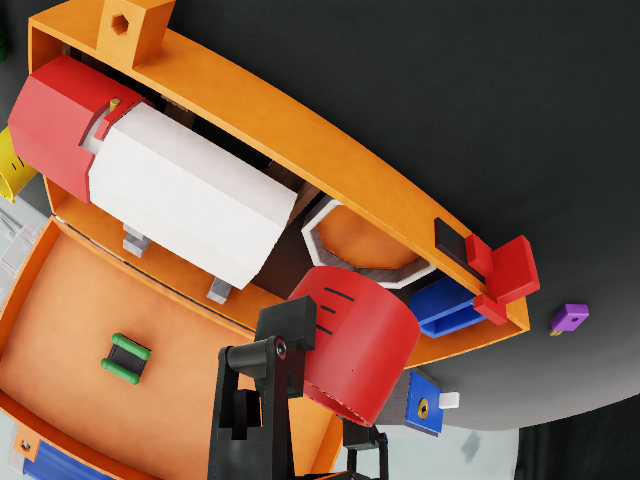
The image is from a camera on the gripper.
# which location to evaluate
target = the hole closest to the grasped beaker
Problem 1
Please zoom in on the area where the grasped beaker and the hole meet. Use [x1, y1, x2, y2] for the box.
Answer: [190, 100, 500, 410]
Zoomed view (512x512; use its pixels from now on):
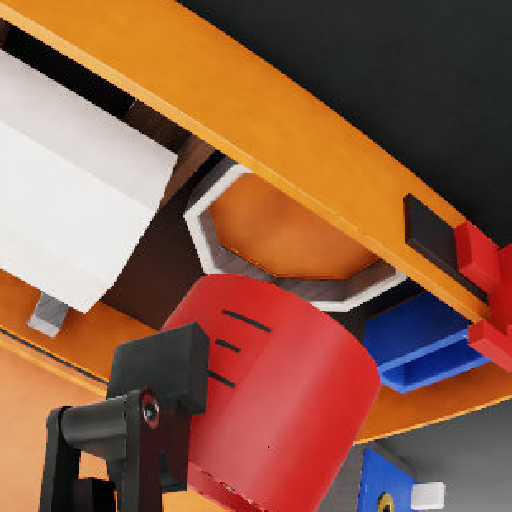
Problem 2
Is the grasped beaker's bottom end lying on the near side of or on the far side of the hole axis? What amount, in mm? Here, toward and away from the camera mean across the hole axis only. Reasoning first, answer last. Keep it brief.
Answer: Leading end at (282, 344), hole at (299, 248)
Gap along the axis ≈ 32.7 mm
Pushed straight in, it lands at (298, 249)
Its miss has a component of 0.5 px to the far side
Scale that way ≈ 2.14 px/mm
Offset = 0.5 / 2.14 = 0.2 mm
Answer: Far side, 0.2 mm
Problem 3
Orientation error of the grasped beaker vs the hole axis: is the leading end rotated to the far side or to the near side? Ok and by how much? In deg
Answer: Near side, 4°
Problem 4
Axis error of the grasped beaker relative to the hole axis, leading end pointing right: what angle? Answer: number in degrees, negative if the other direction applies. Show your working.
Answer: Leading end at (282, 344)
30 mm back along its center line: (221, 441)
If it were straight, that would be at (262, 453)
The difference has a component of 43.2 px left
At about 4.21 px/mm, that's 43.2 / 4.21 = 10.3 mm
Its tail end leans asin(10.3 / 30) = 20° that way, so its leading end points right
Answer: 20
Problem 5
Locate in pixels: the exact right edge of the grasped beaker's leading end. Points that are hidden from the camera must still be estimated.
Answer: (378, 393)
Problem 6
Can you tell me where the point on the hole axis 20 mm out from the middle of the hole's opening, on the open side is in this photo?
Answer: (291, 304)
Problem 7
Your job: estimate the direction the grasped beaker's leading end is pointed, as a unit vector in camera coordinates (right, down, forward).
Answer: [0.53, -0.69, 0.49]
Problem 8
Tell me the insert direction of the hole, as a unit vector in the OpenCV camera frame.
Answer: [0.22, -0.74, 0.63]
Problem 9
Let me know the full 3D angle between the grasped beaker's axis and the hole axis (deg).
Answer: 20°
